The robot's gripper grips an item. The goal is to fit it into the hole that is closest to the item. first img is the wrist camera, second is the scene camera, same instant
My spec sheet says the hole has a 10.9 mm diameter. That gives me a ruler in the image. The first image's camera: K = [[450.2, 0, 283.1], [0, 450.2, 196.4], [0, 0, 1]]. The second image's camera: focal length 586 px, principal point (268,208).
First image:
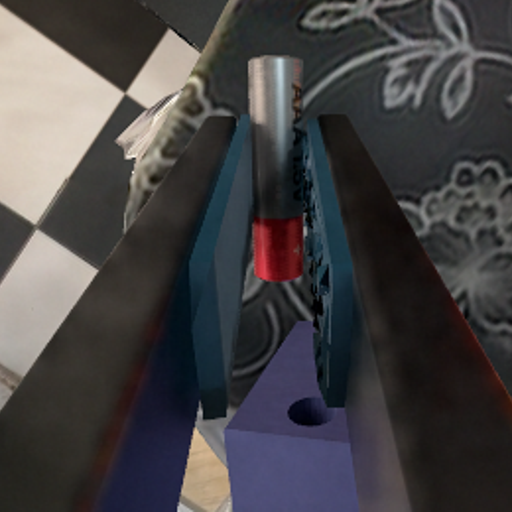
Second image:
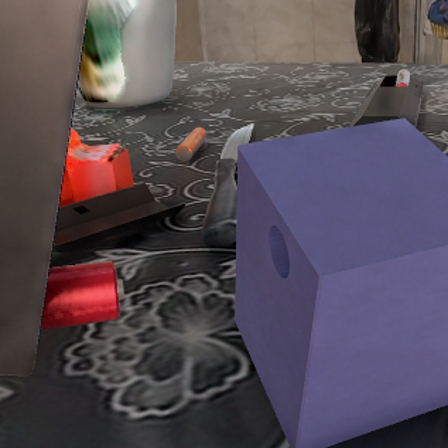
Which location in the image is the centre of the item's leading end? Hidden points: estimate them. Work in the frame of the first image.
(278,278)
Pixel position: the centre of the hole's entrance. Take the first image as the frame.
(312,410)
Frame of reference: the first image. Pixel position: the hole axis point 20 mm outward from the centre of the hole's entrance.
(304,324)
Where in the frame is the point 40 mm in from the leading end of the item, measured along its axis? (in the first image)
(275,80)
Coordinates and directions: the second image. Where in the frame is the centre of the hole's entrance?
(278,252)
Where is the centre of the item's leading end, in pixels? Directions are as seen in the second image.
(123,288)
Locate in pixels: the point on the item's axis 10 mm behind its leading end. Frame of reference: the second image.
(63,296)
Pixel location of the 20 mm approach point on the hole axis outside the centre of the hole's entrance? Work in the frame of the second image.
(181,274)
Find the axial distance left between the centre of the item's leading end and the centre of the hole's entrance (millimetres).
31.3 mm
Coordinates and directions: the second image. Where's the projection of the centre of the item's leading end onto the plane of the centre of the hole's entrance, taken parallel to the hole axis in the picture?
(286,251)
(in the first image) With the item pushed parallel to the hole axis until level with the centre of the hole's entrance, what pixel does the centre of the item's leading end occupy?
(292,418)
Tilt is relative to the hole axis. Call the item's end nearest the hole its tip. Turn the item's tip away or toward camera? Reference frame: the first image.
toward
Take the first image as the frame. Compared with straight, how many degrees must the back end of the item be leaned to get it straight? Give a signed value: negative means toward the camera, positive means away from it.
+4°
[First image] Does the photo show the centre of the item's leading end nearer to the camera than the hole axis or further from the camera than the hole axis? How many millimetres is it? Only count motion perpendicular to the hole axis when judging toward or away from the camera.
Nearer, 1.9 mm
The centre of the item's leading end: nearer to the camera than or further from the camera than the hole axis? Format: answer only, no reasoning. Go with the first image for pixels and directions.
Nearer
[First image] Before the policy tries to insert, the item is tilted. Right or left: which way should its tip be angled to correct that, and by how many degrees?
Right, 5 degrees
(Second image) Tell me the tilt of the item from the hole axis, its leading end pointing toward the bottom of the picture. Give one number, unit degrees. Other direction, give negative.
+6
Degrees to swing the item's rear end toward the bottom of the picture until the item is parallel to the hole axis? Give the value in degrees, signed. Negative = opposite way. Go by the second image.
+6
